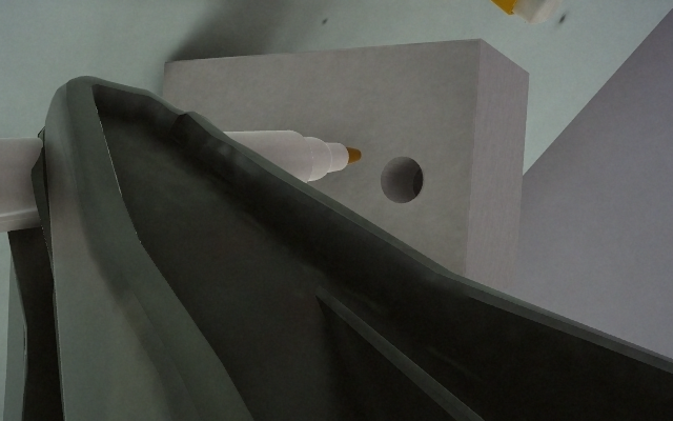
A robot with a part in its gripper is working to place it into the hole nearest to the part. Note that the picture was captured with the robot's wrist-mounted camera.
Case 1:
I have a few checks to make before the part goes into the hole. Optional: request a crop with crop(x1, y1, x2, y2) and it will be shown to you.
crop(260, 30, 490, 260)
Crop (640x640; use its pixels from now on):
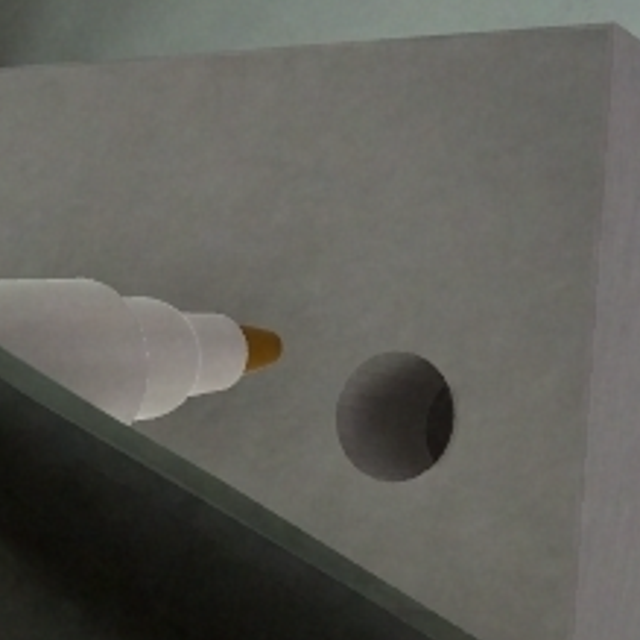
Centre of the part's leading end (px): [270, 347]
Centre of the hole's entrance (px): [394, 416]
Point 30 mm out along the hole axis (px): [155, 381]
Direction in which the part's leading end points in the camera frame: [0.60, -0.11, 0.79]
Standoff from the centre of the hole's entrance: 16.8 mm
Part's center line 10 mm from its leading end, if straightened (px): [183, 330]
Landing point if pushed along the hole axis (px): [391, 370]

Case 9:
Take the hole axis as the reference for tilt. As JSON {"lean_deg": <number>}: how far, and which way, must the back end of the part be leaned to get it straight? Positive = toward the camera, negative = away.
{"lean_deg": 4}

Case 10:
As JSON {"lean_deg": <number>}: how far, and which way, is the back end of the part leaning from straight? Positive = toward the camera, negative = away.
{"lean_deg": -4}

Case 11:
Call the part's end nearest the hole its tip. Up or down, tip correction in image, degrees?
Down 9°

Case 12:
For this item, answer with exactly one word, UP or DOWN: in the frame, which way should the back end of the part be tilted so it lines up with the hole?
UP

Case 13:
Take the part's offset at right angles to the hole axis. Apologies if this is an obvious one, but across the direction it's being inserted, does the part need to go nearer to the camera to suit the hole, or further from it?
nearer

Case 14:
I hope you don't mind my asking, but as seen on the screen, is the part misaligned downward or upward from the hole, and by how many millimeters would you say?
Upward, 3.0 mm
